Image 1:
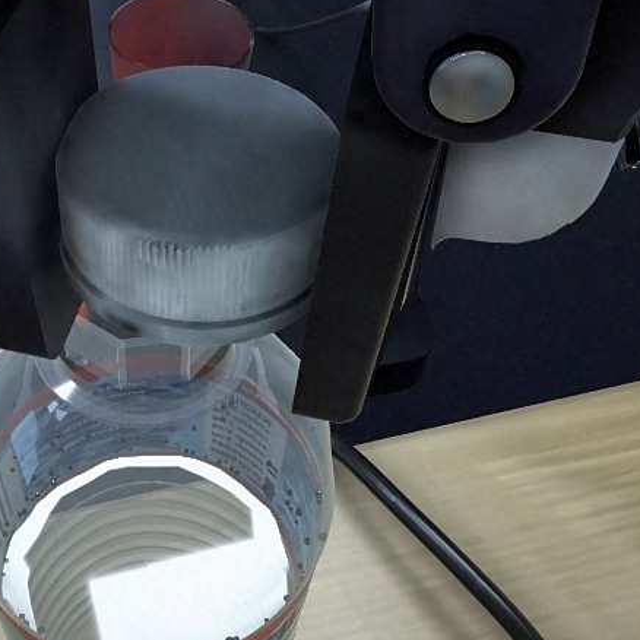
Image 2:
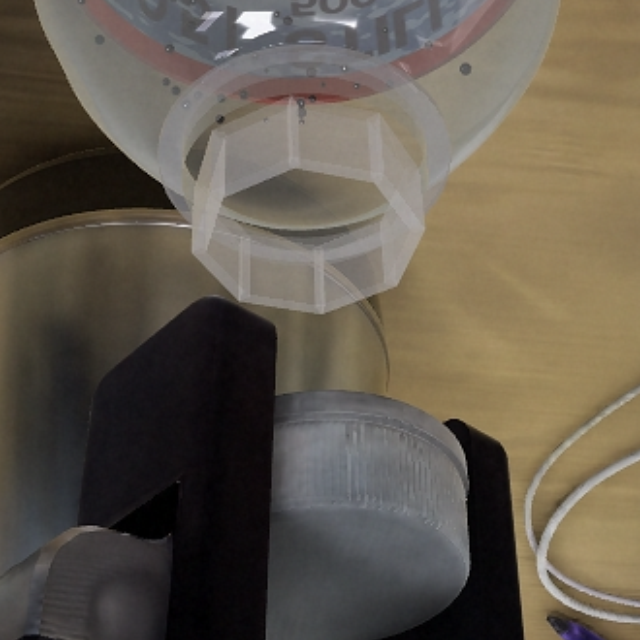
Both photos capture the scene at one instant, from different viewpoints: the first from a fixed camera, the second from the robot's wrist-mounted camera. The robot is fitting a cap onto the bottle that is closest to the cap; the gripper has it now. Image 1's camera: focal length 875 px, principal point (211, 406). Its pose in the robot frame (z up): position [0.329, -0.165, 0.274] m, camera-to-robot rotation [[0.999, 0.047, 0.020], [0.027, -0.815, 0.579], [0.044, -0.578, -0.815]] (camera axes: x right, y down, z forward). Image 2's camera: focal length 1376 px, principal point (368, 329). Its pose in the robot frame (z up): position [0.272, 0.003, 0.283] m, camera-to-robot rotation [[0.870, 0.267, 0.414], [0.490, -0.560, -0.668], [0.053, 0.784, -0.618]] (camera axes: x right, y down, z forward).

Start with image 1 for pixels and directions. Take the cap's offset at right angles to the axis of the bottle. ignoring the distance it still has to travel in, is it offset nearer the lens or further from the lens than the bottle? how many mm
nearer the lens, 12.4 mm

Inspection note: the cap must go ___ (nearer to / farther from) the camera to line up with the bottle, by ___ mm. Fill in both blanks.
Farther from, 12.4 mm

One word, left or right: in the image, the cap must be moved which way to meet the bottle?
left

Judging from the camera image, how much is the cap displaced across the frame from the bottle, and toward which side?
6.6 mm toward the right
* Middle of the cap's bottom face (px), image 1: (199, 242)
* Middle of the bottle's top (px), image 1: (142, 279)
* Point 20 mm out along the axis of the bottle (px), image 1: (138, 153)
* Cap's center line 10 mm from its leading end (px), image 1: (202, 163)
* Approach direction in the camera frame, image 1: [-0.04, 0.58, 0.81]
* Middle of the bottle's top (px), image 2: (308, 241)
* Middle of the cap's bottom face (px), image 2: (322, 475)
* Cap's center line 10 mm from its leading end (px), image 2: (325, 563)
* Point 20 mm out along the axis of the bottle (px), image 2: (313, 405)
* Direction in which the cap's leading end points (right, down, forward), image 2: [-0.05, -0.77, 0.63]
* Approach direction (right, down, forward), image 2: [-0.05, -0.78, 0.62]
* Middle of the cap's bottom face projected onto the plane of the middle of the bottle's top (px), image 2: (316, 327)
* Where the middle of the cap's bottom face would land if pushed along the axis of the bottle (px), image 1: (194, 355)
